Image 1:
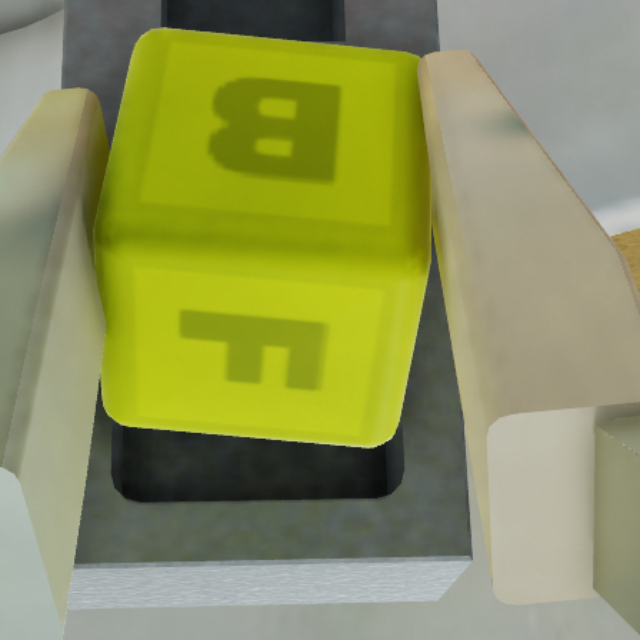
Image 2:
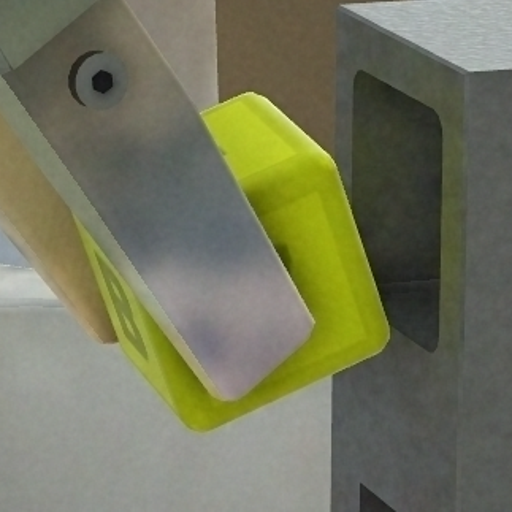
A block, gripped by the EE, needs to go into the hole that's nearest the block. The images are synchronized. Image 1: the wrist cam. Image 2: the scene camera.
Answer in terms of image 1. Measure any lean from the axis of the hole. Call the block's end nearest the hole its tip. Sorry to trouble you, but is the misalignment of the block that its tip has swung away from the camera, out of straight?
No
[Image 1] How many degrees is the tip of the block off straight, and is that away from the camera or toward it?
21°, toward the camera
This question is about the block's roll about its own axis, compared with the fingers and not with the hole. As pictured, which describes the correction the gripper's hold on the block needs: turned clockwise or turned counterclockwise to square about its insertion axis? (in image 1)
It needs to be turned counterclockwise.
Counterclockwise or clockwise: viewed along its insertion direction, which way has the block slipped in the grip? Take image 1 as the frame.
It has slipped clockwise in the grip.
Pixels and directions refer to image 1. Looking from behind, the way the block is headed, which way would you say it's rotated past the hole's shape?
Clockwise.
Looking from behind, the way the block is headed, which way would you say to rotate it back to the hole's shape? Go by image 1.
Counterclockwise.
